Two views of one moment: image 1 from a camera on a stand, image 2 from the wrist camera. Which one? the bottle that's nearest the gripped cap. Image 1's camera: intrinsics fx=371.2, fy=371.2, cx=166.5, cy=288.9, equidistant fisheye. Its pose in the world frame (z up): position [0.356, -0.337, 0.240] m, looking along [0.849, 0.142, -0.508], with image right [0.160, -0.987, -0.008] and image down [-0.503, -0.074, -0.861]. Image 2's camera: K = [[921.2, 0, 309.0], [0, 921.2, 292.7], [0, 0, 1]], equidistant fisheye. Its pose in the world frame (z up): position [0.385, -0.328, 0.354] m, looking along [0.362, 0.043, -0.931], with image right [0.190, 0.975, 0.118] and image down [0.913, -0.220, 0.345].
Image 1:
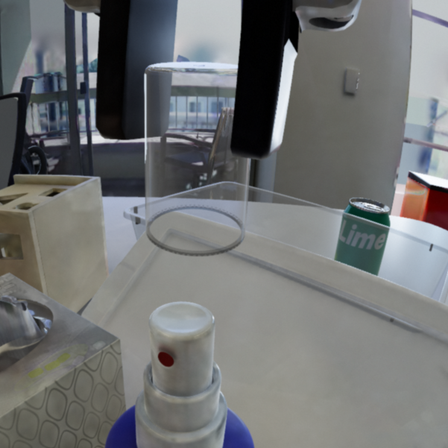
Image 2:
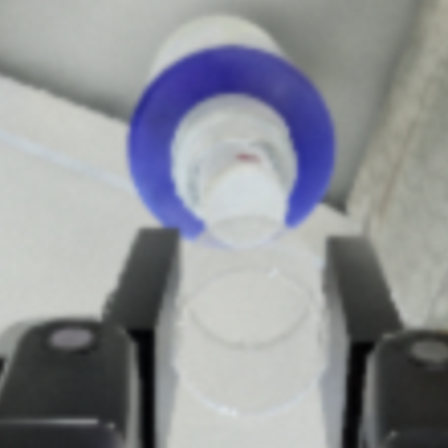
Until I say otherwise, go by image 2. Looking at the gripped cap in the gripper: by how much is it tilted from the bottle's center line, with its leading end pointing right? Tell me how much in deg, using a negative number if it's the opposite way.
+1
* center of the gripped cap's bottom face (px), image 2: [248, 283]
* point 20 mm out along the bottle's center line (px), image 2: [250, 238]
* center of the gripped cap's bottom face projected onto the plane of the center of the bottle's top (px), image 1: [193, 301]
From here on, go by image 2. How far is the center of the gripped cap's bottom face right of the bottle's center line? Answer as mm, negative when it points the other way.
-2
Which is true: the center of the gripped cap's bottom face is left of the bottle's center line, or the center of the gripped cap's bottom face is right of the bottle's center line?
left
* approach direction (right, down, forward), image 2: [-0.12, -0.34, 0.93]
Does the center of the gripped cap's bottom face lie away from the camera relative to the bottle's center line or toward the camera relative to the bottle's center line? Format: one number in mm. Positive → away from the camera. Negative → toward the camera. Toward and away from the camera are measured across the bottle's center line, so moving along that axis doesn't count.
+8
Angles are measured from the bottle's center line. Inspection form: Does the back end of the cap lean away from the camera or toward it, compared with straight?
The back end leans 8° toward the camera.
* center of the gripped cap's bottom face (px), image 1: [195, 229]
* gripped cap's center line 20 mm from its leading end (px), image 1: [197, 145]
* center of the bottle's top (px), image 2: [244, 207]
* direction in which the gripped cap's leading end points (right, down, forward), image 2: [-0.07, -0.22, 0.97]
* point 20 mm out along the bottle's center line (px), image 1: [183, 240]
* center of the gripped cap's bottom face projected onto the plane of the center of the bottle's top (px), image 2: [242, 247]
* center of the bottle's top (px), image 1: [182, 317]
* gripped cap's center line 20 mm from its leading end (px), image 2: [249, 311]
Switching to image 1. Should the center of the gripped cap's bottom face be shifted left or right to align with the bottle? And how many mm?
left, 3 mm
